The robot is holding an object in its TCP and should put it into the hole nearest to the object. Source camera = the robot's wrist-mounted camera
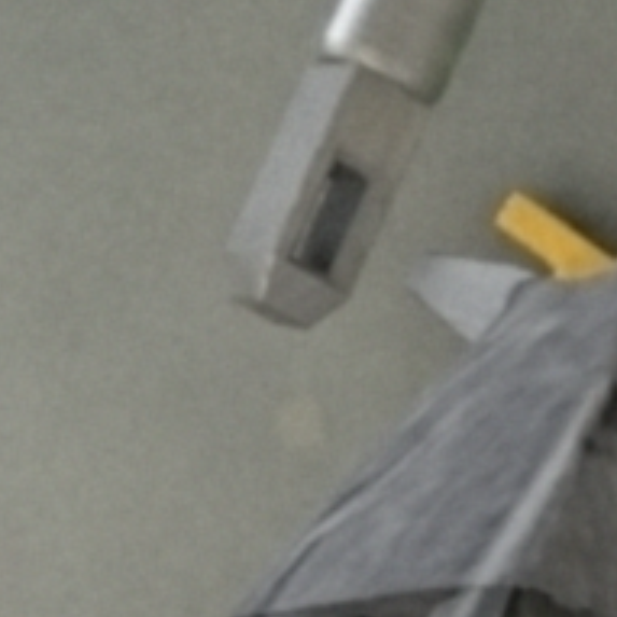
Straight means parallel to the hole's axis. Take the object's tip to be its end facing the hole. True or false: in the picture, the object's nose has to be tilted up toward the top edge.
False

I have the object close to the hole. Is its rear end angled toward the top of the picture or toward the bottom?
Bottom

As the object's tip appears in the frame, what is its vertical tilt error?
Tip tilted up

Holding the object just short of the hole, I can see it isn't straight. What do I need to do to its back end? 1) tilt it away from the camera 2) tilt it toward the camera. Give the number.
1

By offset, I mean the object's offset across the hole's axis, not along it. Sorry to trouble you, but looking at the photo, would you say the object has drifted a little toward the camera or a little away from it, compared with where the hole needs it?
away

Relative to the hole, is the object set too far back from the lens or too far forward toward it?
Too far back from the lens, 7 mm.

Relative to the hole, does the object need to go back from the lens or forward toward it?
Forward toward the lens, 7 mm.

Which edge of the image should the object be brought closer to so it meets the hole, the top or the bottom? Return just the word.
top

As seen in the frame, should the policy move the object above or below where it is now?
Above

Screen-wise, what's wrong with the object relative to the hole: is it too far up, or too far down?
It's too far down on the screen.
